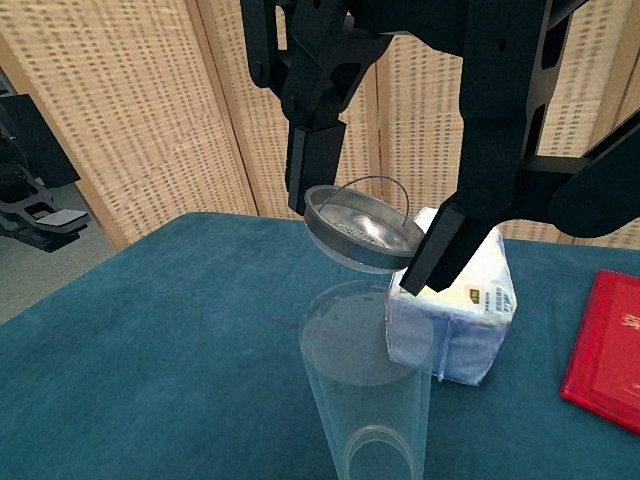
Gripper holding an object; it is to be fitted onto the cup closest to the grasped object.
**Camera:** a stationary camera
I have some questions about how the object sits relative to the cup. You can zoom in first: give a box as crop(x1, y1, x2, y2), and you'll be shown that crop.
crop(190, 70, 570, 450)
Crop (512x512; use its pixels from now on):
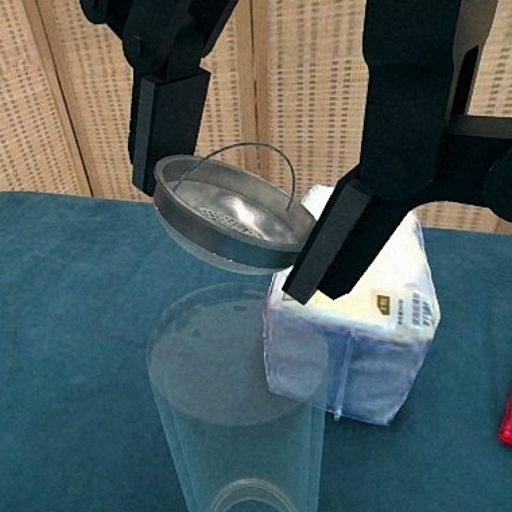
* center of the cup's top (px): (232, 340)
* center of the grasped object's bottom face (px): (219, 236)
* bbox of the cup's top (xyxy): [145, 281, 327, 425]
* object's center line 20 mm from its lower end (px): (246, 179)
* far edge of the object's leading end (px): (215, 208)
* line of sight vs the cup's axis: 41°
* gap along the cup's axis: 46.6 mm
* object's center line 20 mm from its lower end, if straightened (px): (213, 178)
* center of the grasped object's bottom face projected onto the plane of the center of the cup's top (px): (231, 340)
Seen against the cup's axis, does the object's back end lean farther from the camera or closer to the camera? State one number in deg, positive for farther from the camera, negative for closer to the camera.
4
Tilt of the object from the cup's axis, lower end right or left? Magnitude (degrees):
28° left
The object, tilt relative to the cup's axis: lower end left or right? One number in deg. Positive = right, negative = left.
-28
